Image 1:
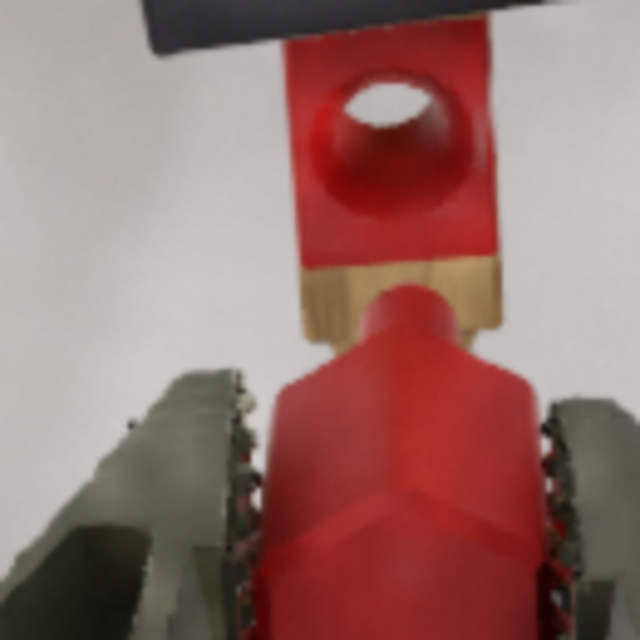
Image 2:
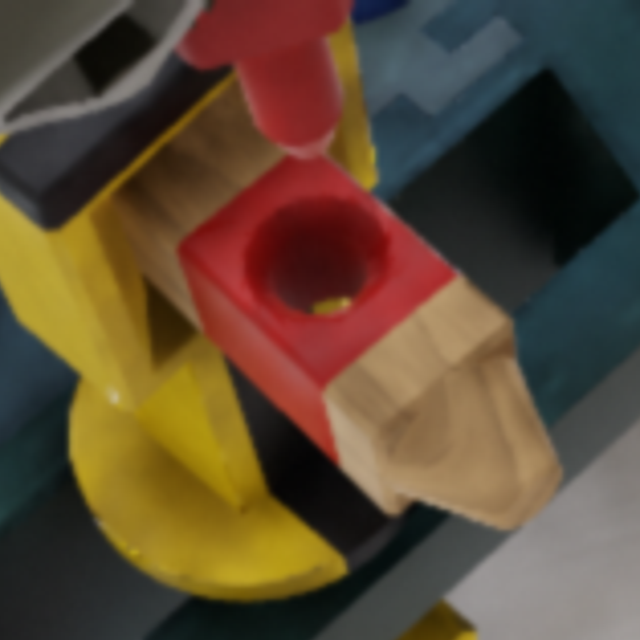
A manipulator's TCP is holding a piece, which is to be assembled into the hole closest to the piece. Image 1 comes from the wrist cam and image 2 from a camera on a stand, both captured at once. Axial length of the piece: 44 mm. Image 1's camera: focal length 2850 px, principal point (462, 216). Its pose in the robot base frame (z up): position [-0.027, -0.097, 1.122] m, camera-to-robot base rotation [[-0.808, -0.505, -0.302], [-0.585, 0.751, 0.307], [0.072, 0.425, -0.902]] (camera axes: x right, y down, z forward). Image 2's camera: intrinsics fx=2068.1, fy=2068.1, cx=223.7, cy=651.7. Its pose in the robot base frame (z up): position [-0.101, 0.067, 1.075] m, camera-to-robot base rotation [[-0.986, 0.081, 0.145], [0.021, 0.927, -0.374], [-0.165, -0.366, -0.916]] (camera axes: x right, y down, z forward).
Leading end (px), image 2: (310, 143)
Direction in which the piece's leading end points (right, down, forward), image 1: [-0.01, -0.41, 0.91]
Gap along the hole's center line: 20 mm
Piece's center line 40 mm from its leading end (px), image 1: (405, 602)
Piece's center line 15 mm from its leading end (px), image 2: (272, 23)

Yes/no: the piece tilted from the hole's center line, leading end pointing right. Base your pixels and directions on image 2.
Yes

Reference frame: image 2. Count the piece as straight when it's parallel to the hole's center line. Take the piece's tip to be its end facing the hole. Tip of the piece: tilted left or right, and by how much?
Right by 3°
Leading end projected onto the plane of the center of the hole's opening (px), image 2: (339, 280)
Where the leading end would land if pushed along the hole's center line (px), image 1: (395, 182)

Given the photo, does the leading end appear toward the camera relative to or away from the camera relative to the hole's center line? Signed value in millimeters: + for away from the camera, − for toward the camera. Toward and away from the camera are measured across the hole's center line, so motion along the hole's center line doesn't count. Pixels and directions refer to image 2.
-3

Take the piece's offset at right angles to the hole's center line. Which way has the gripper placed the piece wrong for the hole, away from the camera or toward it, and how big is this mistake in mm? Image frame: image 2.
Toward the camera, 3 mm.
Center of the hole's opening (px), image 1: (392, 145)
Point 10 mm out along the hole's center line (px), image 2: (301, 192)
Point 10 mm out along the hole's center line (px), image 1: (399, 200)
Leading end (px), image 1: (409, 299)
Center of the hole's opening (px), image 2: (316, 258)
